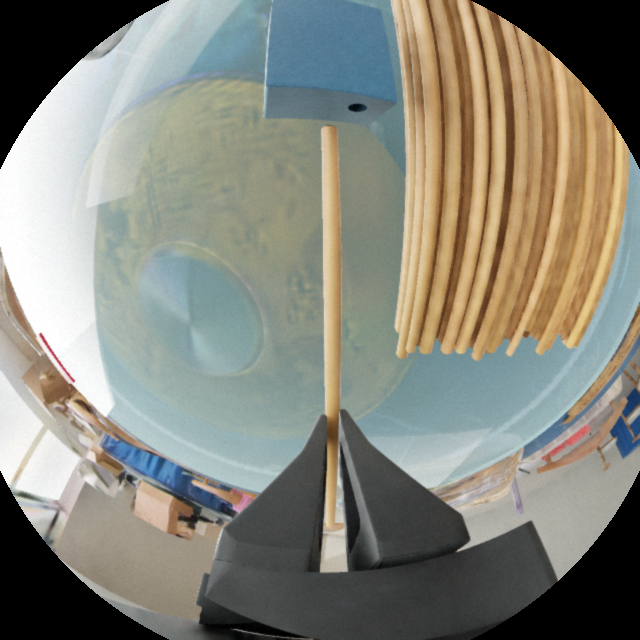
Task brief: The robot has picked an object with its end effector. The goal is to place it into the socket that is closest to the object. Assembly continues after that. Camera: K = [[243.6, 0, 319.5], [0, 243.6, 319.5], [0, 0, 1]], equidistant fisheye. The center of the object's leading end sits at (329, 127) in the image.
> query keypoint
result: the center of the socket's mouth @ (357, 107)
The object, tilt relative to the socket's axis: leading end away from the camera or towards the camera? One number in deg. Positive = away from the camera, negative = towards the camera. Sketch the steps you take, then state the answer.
If it were straight, the object would be seen about 65° from end-on
It's seen about 65° from end-on
Its back end leans 65 - 65 = 0°
Final answer: 0
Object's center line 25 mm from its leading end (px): (331, 194)
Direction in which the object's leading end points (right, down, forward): [-0.02, -0.93, -0.36]
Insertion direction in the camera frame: [-0.02, -0.94, -0.35]
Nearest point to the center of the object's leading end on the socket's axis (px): (358, 127)
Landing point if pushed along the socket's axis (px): (328, 107)
